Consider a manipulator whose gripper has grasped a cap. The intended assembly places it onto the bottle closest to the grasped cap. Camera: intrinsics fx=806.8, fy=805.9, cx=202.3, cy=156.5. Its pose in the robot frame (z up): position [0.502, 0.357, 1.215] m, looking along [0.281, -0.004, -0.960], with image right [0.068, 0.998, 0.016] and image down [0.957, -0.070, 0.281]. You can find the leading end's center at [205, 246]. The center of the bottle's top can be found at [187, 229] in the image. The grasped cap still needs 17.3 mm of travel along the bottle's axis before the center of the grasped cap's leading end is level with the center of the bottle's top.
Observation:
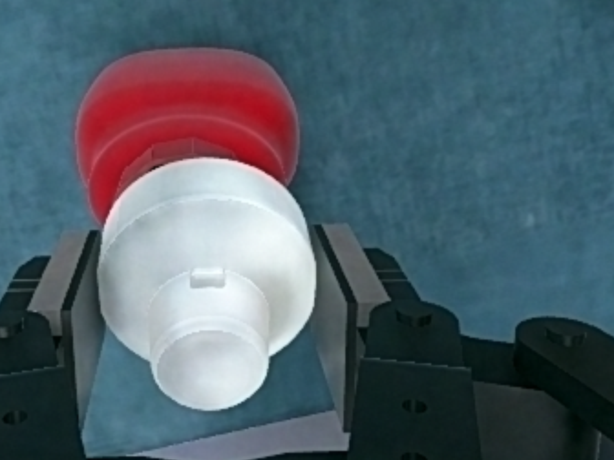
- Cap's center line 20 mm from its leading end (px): [207, 310]
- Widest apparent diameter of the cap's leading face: 205 px
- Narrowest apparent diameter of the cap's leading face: 169 px
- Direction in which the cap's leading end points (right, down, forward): [-0.02, -0.48, 0.88]
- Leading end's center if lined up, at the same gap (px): [187, 261]

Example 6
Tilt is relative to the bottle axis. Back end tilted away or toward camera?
away

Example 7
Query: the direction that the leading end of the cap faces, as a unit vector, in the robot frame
[-0.21, 0.01, -0.98]

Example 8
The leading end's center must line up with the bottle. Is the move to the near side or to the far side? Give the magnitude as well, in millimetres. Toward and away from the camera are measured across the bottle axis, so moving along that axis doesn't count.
3.1 mm to the far side

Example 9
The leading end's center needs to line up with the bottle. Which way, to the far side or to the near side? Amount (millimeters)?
3.1 mm to the far side

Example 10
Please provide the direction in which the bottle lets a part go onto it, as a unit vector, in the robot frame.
[0.00, 0.00, -1.00]

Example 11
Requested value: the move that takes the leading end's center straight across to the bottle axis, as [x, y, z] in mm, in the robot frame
[3.0, -3.9, 0.0]
